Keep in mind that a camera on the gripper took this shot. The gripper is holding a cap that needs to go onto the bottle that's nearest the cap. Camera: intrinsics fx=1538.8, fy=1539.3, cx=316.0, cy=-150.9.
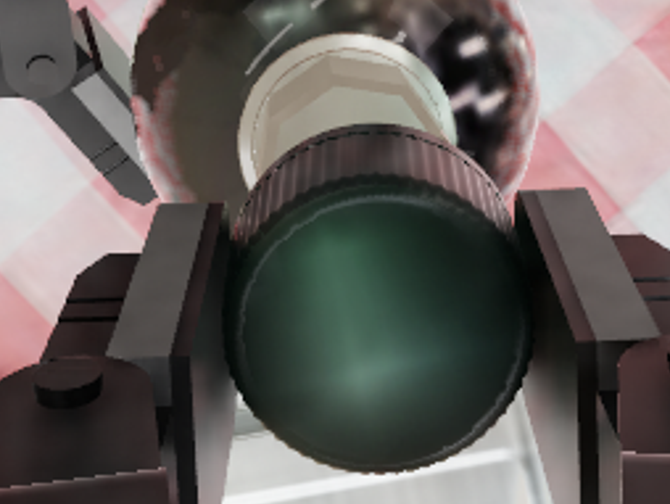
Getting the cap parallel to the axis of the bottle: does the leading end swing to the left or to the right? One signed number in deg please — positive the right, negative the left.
-4
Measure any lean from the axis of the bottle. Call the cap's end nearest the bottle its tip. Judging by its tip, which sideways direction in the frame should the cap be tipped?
Left
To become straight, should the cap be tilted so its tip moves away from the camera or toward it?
It should be tilted so its tip moves away from the camera.
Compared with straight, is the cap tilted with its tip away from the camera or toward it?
It's tilted with its tip toward the camera.
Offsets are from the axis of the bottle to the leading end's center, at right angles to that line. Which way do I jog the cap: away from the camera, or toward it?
toward
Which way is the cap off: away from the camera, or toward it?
away
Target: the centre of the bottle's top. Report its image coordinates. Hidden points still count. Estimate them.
(355, 171)
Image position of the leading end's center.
(374, 260)
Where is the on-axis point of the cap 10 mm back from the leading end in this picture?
(377, 300)
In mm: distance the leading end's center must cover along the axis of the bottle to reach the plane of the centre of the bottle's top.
Can't tell exactly when looking along the axis: about 25 to 45 mm. A side view would settle it.
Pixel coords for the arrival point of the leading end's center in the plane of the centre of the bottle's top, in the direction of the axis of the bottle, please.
(356, 187)
